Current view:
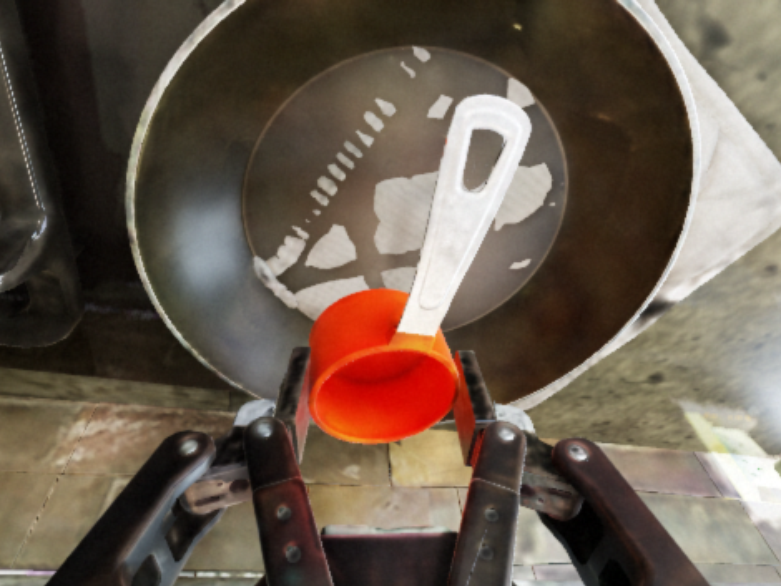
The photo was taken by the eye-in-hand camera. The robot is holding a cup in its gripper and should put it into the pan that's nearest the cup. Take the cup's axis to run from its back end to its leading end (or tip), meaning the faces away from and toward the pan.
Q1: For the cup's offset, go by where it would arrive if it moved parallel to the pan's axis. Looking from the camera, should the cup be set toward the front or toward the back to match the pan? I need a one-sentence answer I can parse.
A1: It should be set toward the front.
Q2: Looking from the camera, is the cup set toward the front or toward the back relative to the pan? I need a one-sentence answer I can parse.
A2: It is set toward the back.
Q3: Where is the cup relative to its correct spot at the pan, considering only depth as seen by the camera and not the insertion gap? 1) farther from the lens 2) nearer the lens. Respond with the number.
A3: 1
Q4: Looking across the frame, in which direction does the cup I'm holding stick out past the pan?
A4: To the left.
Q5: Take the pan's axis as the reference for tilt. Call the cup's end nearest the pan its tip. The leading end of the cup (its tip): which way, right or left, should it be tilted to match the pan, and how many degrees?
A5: Right, 5.0°
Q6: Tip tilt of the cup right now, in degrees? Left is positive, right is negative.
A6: +5.0°
